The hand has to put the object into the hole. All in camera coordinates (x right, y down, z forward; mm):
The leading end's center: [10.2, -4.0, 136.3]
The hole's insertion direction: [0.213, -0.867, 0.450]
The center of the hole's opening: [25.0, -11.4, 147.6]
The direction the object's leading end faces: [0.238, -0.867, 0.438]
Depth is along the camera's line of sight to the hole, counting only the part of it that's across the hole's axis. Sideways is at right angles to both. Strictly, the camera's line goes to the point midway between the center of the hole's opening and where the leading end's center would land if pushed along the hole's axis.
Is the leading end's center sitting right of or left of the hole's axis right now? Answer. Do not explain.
Left
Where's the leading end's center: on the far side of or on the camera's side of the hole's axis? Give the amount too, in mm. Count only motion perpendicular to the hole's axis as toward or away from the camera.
Camera's side, 7 mm
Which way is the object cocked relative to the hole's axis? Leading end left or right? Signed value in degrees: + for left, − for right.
-1
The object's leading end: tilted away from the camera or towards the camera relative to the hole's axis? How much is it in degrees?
Towards, 1 deg
